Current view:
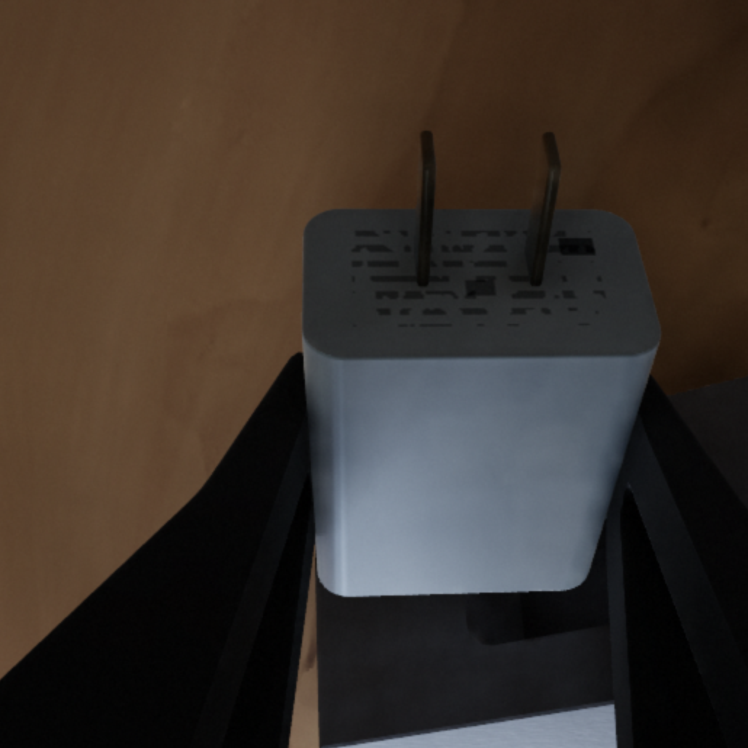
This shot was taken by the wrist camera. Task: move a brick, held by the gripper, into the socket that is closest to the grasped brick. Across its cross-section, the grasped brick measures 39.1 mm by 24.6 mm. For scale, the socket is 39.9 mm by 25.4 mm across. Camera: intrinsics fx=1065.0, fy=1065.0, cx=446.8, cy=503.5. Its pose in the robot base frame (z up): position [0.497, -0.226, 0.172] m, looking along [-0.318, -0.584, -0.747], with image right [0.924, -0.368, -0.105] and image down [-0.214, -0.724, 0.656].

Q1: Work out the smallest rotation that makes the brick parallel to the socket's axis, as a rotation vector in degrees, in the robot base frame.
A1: [13, -12, 23]
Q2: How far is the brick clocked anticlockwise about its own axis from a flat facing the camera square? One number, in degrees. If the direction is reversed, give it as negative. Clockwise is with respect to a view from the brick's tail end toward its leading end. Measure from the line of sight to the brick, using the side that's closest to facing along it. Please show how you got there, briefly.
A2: Across its leading end, its midline runs from (317, 528) to (580, 522)
Square to the camera, that would run from (319, 511) to (581, 540)
So it's rolled about 9° anticlockwise
=> 9
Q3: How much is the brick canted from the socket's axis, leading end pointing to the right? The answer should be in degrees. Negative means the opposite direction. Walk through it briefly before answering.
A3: Leading end at (450, 525)
50 mm back along its center line: (479, 261)
If it were straight, that would be at (276, 370)
The difference has a component of 178.9 px to the right
At about 8.5 px/mm, that's 178.9 / 8.5 = 21.0 mm
Its tail end leans asin(21.0 / 50) = 25° that way, so its leading end points to the left
=> -25
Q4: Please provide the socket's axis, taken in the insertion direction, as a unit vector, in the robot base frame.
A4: [0.00, -0.89, -0.45]
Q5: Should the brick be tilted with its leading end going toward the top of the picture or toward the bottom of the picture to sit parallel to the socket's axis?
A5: Up
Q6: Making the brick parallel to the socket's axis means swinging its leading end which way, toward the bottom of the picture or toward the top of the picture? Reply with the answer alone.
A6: Up
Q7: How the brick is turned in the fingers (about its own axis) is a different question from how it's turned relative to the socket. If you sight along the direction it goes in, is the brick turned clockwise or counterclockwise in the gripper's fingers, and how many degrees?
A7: Counterclockwise, 5 degrees
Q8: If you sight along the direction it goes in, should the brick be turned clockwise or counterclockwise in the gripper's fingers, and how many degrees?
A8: Clockwise, 5 degrees
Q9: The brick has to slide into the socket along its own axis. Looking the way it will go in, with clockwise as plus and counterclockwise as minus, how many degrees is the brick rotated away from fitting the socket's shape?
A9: -2°
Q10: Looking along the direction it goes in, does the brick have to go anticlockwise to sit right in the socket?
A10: No
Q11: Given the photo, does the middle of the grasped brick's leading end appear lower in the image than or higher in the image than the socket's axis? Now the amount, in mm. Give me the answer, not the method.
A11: Lower, 2.3 mm
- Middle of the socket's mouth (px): (574, 555)
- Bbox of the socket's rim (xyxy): [457, 459, 708, 649]
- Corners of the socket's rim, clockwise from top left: (457, 510), (682, 459), (708, 606), (468, 649)
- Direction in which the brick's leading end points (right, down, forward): [-0.06, 0.60, 0.80]
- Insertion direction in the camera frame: [0.38, 0.35, 0.86]
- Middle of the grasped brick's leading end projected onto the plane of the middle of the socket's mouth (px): (507, 576)
